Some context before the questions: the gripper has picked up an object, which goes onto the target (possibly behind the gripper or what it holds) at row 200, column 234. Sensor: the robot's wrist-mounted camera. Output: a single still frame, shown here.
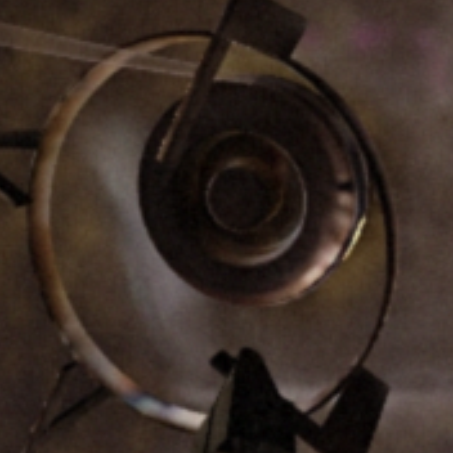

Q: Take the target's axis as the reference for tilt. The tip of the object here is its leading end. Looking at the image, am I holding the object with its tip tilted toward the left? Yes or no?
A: No

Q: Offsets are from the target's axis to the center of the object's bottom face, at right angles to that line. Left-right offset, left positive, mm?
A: -8.8 mm

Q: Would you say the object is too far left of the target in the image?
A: No

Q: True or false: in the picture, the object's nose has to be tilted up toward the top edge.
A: True
